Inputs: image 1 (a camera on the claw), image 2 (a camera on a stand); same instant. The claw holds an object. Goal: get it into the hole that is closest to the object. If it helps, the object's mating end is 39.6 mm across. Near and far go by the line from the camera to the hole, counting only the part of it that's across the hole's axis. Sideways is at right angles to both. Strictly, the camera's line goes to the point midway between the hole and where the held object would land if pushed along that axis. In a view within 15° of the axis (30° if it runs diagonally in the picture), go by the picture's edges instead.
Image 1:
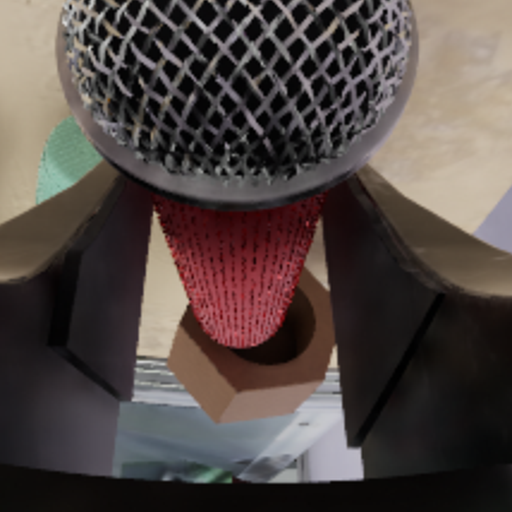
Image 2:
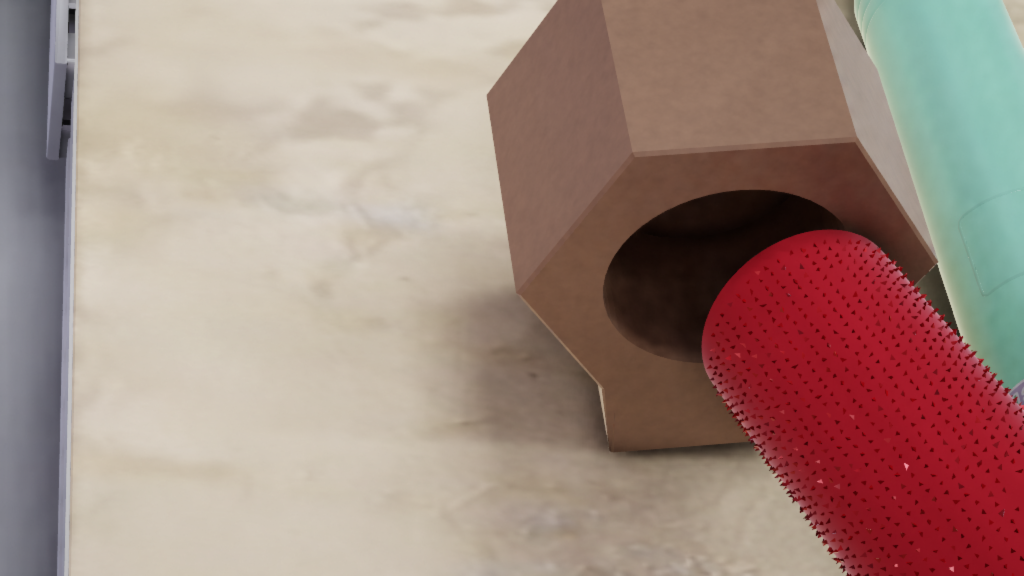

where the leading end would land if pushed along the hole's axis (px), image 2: (790, 292)
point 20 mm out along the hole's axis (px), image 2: (749, 366)
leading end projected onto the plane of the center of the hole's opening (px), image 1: (237, 310)
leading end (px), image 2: (797, 317)
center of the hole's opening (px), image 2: (729, 279)
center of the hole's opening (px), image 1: (265, 317)
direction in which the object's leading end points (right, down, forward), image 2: [-0.34, -0.54, 0.77]

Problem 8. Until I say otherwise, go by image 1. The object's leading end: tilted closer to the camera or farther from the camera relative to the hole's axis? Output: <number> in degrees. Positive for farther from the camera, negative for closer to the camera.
18

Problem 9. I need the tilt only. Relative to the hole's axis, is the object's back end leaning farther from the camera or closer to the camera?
closer
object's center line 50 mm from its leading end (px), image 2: (934, 489)
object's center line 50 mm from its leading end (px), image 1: (239, 278)

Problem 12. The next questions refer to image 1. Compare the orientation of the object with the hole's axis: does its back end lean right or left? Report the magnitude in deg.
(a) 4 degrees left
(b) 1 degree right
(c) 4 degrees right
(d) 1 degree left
a
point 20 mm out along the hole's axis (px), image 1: (276, 297)
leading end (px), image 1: (240, 304)

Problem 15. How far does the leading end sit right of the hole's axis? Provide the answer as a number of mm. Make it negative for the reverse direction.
-12.0

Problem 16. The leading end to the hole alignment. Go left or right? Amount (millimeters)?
right, 12.0 mm
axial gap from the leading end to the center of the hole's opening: 6.0 mm

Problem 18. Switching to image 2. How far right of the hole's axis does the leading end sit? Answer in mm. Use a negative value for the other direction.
10.0
